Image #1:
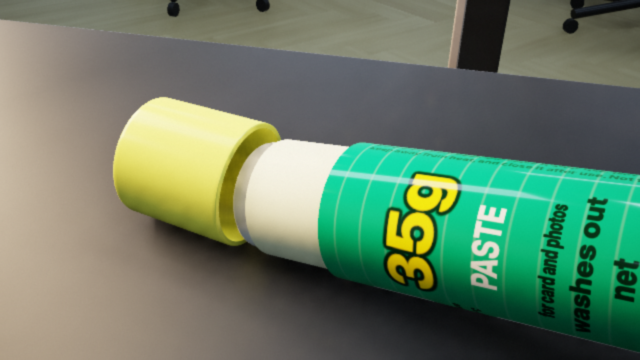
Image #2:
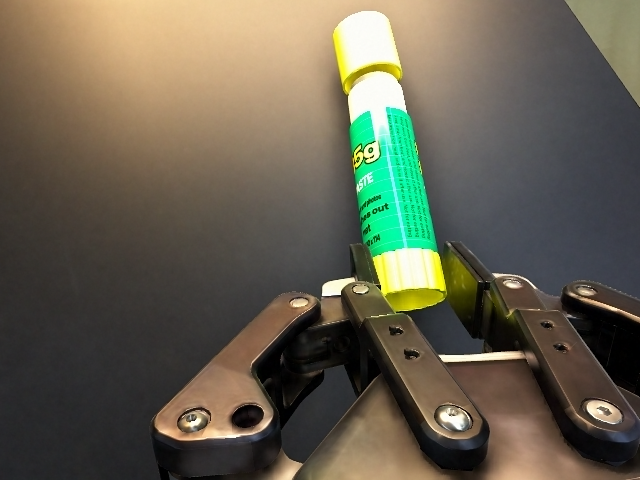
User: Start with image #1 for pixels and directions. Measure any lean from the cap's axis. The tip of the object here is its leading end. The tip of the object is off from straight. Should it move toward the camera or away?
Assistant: toward
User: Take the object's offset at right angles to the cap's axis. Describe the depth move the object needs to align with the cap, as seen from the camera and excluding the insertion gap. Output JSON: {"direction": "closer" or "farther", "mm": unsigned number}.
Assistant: {"direction": "closer", "mm": 1.1}
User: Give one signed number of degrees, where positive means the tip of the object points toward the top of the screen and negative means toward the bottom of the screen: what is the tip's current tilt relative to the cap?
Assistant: -6
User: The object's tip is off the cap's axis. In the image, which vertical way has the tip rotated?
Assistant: Down
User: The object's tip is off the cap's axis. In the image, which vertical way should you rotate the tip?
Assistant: Up
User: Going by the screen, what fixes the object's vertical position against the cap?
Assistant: Bring it higher
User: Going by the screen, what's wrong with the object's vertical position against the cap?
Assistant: It's low
